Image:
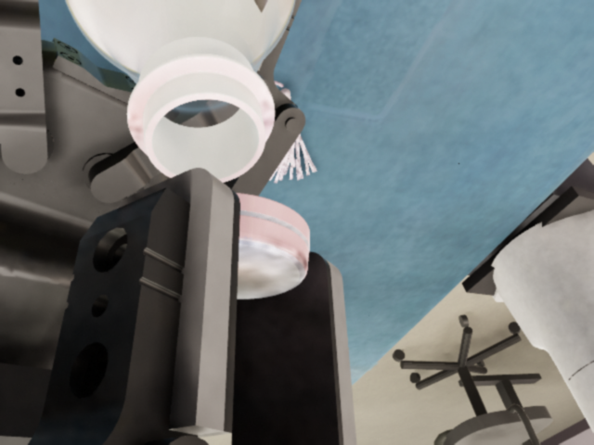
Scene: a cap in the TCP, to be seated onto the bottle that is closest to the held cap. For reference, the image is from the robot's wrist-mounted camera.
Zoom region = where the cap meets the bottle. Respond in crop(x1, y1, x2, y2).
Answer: crop(70, 60, 400, 390)
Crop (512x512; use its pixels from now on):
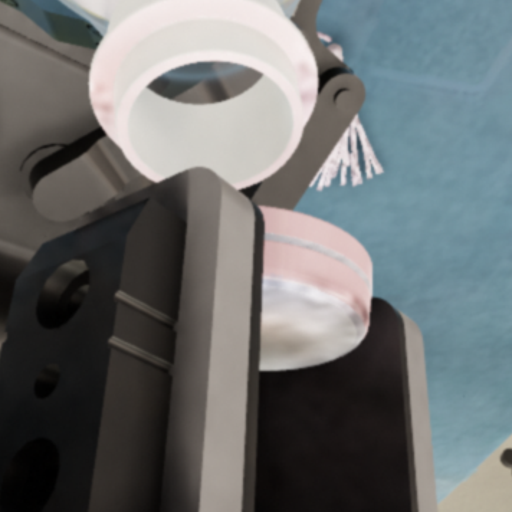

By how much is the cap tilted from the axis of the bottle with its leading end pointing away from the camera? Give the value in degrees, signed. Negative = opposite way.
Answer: -11

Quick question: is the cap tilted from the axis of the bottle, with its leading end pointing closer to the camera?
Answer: yes

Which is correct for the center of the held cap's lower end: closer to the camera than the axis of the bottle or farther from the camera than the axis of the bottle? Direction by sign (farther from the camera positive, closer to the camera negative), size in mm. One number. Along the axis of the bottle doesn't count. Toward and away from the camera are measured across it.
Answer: 3.8

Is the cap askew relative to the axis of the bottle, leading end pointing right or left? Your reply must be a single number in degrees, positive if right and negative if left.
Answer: 12

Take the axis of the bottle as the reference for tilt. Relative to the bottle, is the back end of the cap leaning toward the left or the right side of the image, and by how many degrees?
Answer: Toward the left side, 12 degrees

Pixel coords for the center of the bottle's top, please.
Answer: [212, 129]

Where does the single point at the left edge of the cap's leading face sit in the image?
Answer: [137, 262]

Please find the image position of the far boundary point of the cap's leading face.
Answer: [266, 315]

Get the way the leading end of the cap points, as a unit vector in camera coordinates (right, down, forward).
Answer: [0.02, -0.87, 0.49]

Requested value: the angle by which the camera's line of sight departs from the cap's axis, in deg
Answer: 62 degrees

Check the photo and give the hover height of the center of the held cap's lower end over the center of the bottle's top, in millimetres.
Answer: 21.3 mm

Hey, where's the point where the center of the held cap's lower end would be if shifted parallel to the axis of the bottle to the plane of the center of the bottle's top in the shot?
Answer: [235, 147]

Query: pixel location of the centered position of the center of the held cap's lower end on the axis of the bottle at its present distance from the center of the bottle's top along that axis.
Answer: [230, 250]
